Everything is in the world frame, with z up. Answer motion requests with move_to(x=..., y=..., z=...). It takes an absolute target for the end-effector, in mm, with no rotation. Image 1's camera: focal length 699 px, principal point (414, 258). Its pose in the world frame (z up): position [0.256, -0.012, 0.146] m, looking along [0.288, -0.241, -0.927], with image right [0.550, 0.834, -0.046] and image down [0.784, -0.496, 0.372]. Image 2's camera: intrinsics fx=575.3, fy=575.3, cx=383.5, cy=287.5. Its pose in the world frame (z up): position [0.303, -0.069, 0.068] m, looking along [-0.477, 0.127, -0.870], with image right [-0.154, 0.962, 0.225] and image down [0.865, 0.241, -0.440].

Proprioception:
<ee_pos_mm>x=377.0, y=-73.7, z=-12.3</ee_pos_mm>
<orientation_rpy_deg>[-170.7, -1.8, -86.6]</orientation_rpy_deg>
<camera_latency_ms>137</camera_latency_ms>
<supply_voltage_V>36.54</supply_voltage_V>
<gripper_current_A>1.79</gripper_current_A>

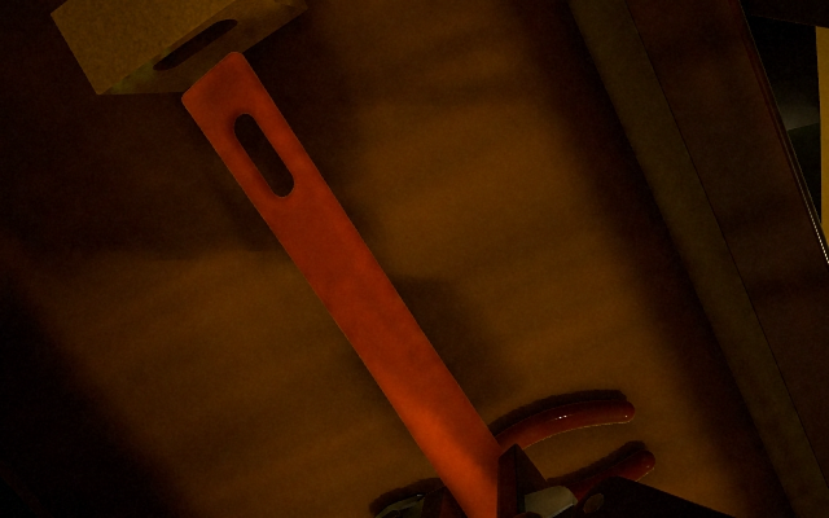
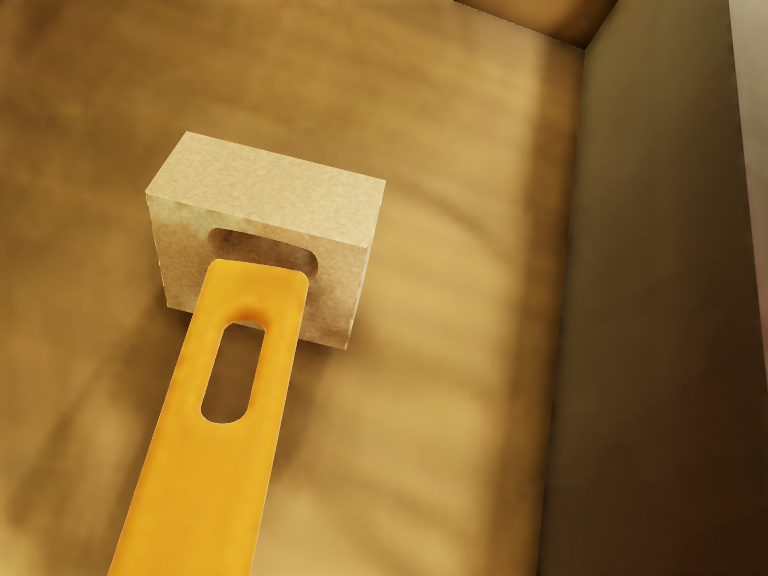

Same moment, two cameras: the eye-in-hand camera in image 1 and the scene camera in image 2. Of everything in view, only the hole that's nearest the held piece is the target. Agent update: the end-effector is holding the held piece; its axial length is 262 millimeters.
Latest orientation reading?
[-170.7, -1.8, -86.6]

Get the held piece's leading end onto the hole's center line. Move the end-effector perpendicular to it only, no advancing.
move_to(x=378.2, y=-75.8, z=-19.0)
